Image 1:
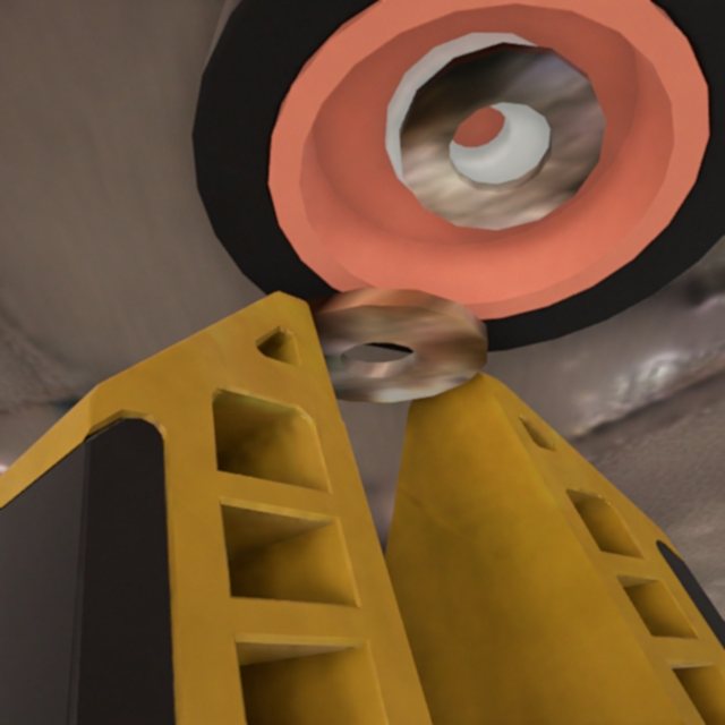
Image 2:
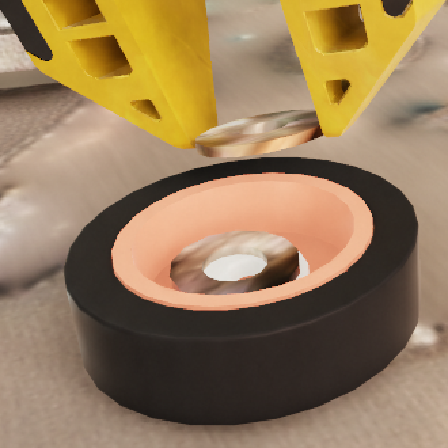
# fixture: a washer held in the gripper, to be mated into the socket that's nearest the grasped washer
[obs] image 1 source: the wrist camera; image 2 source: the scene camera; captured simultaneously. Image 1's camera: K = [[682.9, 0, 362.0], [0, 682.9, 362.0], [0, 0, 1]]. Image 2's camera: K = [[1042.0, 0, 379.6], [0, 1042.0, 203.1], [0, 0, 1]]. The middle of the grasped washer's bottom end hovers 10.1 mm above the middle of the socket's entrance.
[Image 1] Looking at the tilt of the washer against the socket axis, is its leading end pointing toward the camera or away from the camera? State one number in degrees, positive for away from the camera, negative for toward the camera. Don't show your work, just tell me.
-14

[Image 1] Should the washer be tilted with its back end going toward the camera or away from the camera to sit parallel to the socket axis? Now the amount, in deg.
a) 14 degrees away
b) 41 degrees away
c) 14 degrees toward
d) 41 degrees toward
c

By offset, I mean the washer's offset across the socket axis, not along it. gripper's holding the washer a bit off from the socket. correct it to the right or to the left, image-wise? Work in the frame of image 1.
to the right

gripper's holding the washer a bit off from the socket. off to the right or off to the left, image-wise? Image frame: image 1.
to the left

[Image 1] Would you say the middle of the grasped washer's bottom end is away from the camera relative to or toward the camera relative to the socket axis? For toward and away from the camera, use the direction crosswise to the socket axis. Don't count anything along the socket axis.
away

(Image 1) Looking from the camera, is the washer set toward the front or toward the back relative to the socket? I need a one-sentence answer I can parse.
It is set toward the back.

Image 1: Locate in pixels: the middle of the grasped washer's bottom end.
(378, 345)

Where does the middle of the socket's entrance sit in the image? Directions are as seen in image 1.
(480, 183)

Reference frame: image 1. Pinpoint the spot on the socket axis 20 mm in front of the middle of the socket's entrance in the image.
(501, 295)

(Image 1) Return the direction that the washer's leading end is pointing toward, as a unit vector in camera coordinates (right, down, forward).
[-0.02, -0.90, 0.43]

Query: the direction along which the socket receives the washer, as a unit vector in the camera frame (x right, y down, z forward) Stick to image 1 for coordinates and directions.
[0.00, -0.76, 0.64]

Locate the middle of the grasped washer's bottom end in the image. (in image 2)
(265, 137)

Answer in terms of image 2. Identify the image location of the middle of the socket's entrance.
(244, 232)

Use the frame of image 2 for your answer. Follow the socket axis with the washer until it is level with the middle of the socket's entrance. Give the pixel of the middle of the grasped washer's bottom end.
(269, 178)

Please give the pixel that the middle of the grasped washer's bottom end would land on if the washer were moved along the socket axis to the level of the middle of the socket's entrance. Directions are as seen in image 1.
(377, 294)
